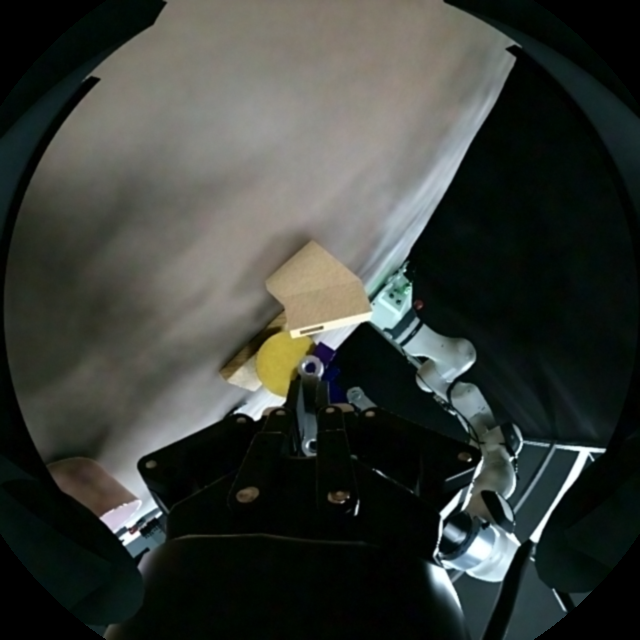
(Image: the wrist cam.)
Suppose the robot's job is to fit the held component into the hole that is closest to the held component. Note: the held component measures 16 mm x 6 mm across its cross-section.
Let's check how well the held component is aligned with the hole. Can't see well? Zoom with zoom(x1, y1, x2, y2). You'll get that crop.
zoom(230, 290, 420, 480)
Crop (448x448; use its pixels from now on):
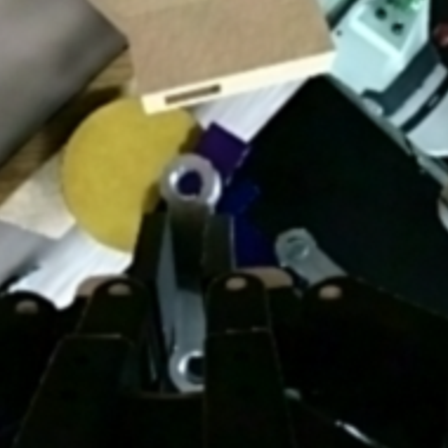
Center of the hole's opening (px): x=192, y=94
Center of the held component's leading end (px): x=188, y=155
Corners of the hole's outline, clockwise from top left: x=163, y=96, x=220, y=83, x=220, y=92, x=166, y=105
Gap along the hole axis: 20.3 mm
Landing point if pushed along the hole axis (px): x=172, y=90
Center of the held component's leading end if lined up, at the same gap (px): x=209, y=157
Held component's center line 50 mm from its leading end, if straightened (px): x=233, y=330
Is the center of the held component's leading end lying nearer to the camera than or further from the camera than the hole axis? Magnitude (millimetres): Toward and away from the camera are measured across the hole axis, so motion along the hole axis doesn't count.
Nearer, 7.0 mm
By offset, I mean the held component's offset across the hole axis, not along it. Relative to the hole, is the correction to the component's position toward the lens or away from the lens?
Away from the lens
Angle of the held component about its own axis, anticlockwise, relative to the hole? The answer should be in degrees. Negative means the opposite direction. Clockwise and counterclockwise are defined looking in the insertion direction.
+12
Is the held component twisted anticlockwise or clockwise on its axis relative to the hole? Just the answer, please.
Anticlockwise
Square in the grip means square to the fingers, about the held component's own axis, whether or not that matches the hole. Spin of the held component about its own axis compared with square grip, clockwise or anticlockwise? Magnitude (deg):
Anticlockwise, 10°
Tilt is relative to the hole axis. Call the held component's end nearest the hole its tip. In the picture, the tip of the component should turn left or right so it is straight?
left
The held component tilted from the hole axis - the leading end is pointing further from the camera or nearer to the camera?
Nearer
